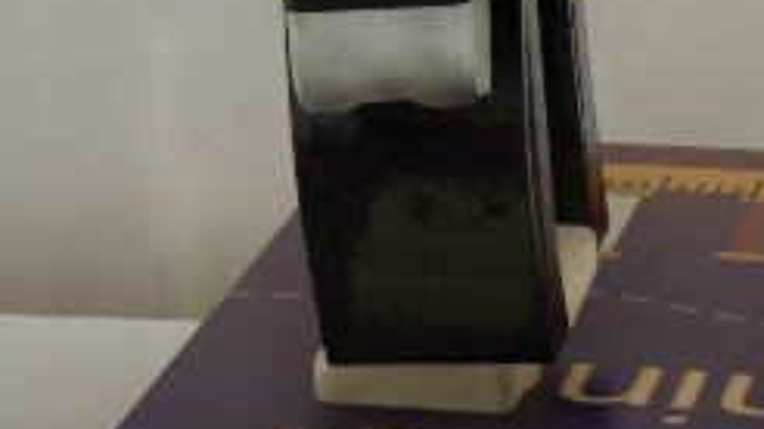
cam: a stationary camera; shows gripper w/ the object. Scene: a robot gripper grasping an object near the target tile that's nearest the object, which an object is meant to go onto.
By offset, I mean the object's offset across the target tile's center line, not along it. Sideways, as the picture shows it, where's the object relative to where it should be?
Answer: Too far right
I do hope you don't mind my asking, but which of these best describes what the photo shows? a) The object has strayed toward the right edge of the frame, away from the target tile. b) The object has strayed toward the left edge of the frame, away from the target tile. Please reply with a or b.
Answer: a
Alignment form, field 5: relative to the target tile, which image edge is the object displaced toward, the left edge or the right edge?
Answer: Right edge
